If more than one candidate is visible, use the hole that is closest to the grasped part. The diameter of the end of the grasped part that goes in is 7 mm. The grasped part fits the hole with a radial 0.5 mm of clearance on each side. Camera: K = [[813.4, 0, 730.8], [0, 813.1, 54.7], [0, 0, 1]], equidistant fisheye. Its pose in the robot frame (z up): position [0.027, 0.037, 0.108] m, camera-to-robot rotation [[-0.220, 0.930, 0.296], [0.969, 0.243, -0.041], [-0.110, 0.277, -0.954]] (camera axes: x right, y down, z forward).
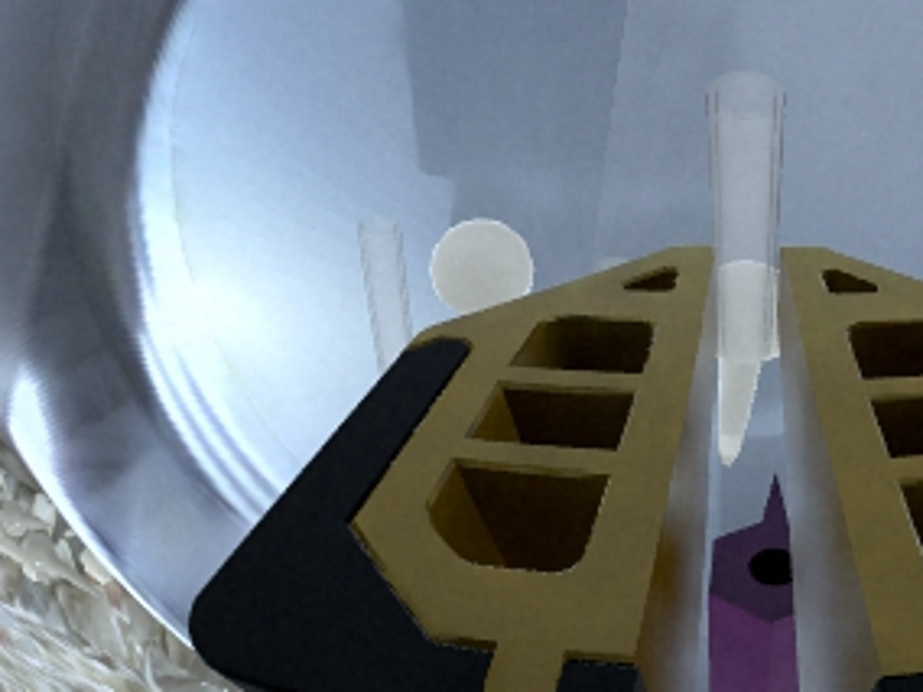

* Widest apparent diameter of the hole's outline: 52 px
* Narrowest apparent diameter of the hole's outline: 38 px
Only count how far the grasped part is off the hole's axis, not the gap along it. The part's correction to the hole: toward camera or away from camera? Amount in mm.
Toward camera, 1 mm.
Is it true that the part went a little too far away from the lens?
Yes
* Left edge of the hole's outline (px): [748, 566]
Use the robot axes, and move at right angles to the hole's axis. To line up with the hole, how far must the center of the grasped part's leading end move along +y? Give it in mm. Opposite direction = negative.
5
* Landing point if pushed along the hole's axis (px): [738, 558]
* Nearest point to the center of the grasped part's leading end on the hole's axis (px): [787, 353]
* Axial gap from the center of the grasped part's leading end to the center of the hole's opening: 44 mm
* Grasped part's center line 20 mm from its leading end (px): [744, 244]
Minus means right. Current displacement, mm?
6 mm
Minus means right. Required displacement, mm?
-6 mm
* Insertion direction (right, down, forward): [-0.01, 0.96, 0.28]
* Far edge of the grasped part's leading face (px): [745, 323]
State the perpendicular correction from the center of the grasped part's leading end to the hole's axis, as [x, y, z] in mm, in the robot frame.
[-1.2, 5.4, 1.2]
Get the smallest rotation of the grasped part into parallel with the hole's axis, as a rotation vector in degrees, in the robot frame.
[4, -20, 1]
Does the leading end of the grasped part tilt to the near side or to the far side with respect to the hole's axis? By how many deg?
Far side, 20°
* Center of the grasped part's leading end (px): [744, 345]
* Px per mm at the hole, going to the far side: 4.8
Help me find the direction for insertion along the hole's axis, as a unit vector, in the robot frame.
[0.98, 0.21, 0.00]
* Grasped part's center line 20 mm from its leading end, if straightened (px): [746, 206]
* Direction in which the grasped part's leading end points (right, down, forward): [0.01, 0.81, 0.59]
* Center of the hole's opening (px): [774, 566]
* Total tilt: 20°
